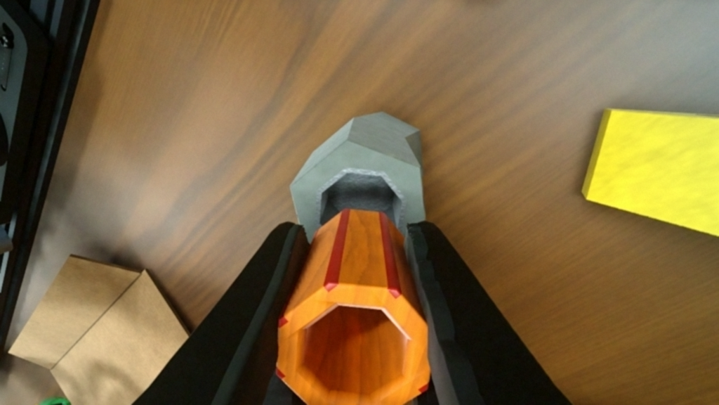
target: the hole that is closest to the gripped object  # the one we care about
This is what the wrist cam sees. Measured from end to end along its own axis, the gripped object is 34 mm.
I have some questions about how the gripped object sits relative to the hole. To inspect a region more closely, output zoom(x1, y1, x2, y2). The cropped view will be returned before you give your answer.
zoom(200, 85, 520, 405)
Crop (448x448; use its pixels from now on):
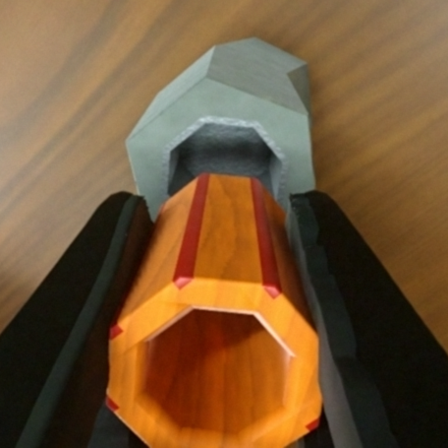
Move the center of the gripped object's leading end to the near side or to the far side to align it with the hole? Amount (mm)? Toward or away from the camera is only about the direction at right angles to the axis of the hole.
near side, 1.9 mm
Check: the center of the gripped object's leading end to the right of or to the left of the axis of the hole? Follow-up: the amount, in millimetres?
right, 0.5 mm
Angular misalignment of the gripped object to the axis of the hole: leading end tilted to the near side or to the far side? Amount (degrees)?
far side, 6°
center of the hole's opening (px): [223, 178]
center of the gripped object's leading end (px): [223, 236]
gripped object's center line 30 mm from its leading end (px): [217, 353]
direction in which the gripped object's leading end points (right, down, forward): [0.02, -0.26, 0.97]
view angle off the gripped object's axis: 24°
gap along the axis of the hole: 19.9 mm
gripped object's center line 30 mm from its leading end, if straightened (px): [216, 379]
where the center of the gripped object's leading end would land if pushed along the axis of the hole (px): [225, 186]
